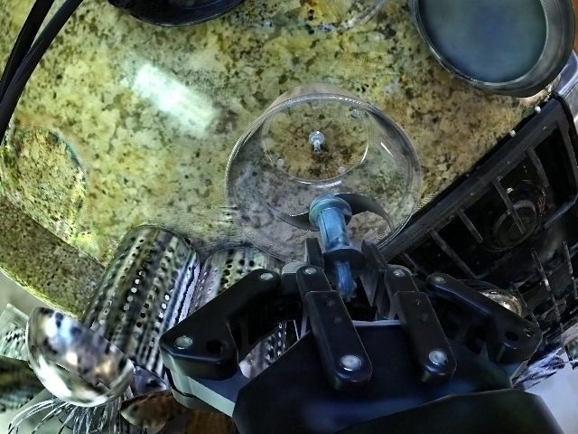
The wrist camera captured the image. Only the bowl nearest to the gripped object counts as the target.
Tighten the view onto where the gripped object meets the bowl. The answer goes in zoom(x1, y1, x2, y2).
zoom(140, 30, 460, 350)
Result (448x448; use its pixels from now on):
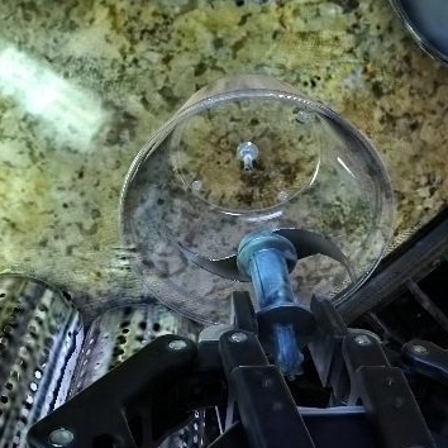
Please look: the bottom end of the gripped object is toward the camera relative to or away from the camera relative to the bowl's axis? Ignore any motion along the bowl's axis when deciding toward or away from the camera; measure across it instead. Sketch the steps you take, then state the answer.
Leading end at (265, 249), bowl at (258, 231)
Gap along the axis ≈ 2.2 mm
Pushed straight in, it lands at (264, 246)
Its miss has a component of 15.8 px away from the camera
Scale that way ≈ 1.68 px/mm
Offset = 15.8 / 1.68 = 9.4 mm
=> Away
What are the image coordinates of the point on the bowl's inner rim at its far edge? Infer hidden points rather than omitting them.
(271, 324)
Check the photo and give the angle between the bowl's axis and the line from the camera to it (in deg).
34 deg
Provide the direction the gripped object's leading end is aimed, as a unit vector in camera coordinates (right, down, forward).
[0.01, -0.60, 0.80]
